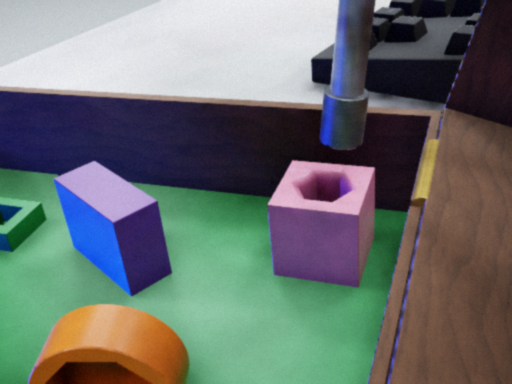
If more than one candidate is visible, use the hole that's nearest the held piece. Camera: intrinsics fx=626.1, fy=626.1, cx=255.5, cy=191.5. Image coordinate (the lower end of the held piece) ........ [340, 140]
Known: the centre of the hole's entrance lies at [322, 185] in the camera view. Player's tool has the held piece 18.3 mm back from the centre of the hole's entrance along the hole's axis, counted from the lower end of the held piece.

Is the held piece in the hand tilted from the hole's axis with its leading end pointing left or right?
left
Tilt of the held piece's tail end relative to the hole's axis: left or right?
right
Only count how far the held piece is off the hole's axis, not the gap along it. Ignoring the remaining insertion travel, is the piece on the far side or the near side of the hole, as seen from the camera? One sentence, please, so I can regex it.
It is on the near side.
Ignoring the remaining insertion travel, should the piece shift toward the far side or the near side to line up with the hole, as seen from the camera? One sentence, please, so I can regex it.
It should shift toward the far side.
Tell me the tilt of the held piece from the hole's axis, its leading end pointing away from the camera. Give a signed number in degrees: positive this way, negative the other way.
-1
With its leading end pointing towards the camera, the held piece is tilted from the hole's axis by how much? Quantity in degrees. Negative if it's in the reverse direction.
1
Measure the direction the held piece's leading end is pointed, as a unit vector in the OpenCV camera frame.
[-0.03, 0.85, 0.52]
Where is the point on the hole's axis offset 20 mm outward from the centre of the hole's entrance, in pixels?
[320, 123]
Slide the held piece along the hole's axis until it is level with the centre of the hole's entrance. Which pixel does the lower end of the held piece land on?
[342, 198]
